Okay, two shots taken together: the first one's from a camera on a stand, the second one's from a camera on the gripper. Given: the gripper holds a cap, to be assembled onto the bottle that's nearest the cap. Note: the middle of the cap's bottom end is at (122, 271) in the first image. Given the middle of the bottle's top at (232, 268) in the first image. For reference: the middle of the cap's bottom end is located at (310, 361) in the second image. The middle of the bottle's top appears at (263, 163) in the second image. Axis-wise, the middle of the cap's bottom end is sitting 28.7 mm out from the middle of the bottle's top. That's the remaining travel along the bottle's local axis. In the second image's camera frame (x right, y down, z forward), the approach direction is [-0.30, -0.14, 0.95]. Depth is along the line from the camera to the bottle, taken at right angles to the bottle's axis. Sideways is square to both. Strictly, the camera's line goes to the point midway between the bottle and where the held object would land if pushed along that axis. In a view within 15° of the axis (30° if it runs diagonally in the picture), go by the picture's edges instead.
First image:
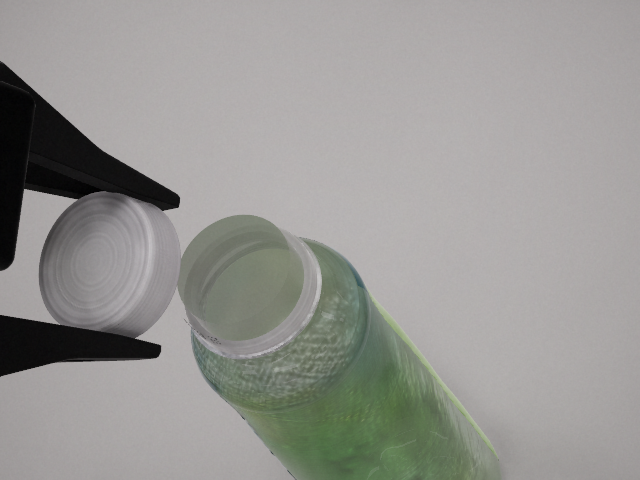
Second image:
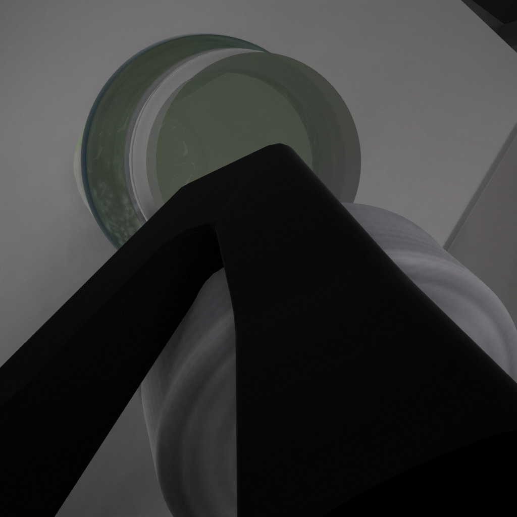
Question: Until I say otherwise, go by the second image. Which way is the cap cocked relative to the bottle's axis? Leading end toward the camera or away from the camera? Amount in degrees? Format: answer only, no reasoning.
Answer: toward, 6°
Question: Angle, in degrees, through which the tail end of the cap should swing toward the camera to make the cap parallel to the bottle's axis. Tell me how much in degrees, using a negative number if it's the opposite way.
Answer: +6
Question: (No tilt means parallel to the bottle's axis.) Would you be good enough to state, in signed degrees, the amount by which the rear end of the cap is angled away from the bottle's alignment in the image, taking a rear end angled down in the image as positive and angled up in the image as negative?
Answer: +17°
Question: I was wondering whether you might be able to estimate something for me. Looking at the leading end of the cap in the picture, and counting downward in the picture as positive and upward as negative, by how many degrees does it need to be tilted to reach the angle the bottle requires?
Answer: +17°
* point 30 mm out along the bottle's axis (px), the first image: (192, 220)
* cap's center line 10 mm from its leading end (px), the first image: (99, 263)
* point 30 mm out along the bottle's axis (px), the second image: (345, 161)
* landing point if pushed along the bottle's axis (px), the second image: (243, 308)
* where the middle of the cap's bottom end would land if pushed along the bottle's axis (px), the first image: (164, 315)
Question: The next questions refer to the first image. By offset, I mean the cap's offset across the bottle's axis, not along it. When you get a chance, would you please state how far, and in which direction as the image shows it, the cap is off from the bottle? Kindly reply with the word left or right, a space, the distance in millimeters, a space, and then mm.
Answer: left 23.4 mm
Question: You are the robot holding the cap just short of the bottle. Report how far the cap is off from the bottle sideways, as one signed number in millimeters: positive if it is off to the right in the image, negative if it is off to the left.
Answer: -23.4 mm
